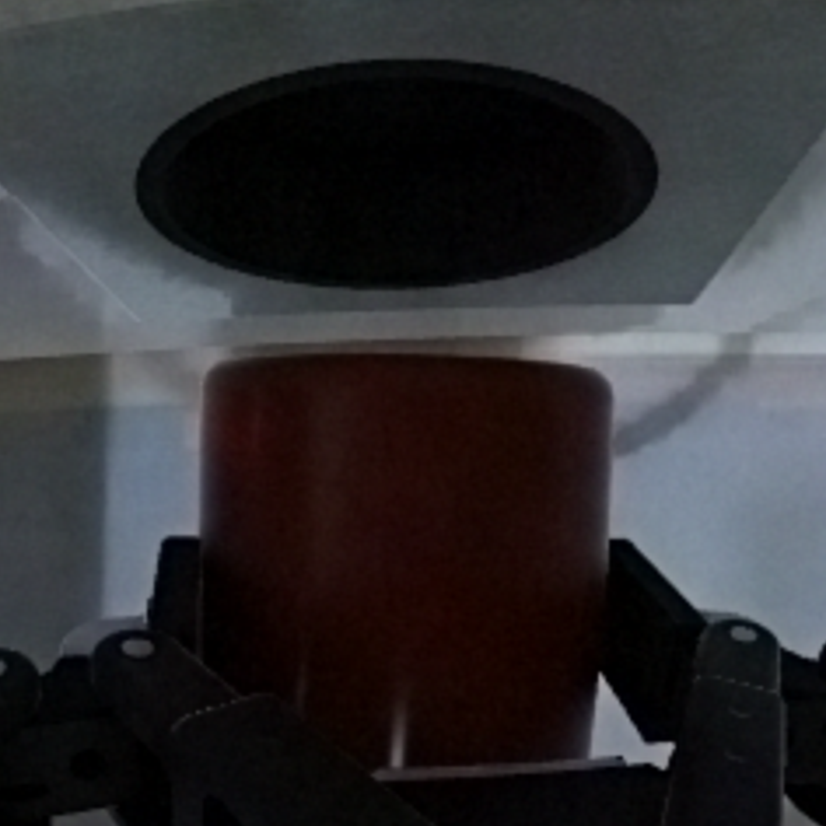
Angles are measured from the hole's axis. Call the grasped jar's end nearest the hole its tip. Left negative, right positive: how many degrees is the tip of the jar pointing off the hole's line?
3°

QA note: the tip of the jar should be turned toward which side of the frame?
Left

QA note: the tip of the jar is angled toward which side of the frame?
Right

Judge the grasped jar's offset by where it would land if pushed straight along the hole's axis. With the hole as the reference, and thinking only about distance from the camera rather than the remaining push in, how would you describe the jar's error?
Further from the camera than the target

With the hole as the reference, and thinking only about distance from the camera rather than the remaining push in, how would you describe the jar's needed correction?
Closer to the camera

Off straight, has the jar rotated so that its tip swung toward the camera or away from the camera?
Toward the camera

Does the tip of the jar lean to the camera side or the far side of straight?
It leans to the camera side, by 12°.

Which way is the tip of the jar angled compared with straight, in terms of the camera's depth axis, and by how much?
Toward the camera, 12°
